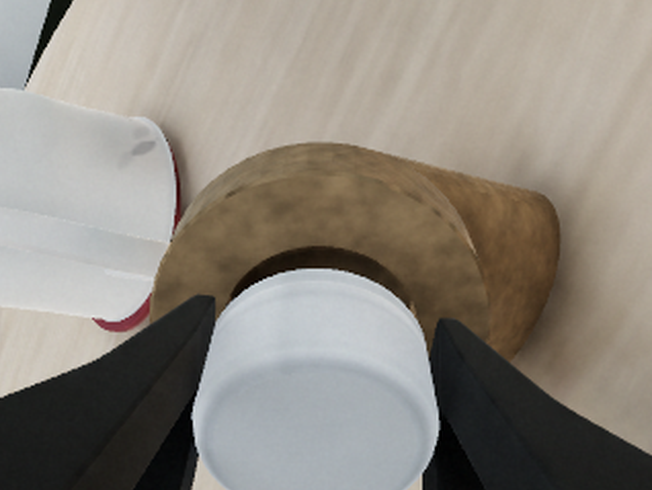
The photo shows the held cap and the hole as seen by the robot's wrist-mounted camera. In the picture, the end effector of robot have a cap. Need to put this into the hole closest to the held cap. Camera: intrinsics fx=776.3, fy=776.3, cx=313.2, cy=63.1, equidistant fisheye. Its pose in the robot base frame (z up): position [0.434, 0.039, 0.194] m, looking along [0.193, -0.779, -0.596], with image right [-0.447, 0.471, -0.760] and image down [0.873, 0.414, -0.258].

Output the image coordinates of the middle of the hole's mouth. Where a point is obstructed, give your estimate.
(319, 333)

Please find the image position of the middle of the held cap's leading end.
(317, 350)

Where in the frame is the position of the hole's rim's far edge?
(317, 409)

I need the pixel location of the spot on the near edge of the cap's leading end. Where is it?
(320, 263)

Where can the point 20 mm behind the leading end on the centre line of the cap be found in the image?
(314, 439)

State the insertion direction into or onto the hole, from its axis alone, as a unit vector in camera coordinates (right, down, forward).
[0.02, -0.20, 0.98]

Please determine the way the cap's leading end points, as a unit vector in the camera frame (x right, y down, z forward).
[0.02, -0.27, 0.96]

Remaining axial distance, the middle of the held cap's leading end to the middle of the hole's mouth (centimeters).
1.81 cm

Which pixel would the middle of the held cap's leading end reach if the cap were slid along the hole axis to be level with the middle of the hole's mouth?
(319, 294)

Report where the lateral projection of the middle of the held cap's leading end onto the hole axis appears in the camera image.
(318, 392)

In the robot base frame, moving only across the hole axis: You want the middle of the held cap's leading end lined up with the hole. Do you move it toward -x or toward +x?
+x

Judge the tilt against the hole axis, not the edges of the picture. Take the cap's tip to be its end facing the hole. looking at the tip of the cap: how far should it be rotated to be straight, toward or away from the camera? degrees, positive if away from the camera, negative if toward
+4°

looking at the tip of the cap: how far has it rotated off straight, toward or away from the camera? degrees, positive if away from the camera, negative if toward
-4°

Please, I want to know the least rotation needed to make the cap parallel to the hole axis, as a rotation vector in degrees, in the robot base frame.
[2, -2, 3]

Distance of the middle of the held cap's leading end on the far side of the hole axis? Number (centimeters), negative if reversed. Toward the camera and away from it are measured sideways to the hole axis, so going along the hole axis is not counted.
-0.80

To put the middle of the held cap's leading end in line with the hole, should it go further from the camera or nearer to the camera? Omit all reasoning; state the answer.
Further

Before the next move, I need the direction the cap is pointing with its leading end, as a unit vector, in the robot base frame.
[-0.06, -0.85, -0.52]

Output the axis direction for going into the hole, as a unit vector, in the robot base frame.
[0.00, -0.84, -0.55]
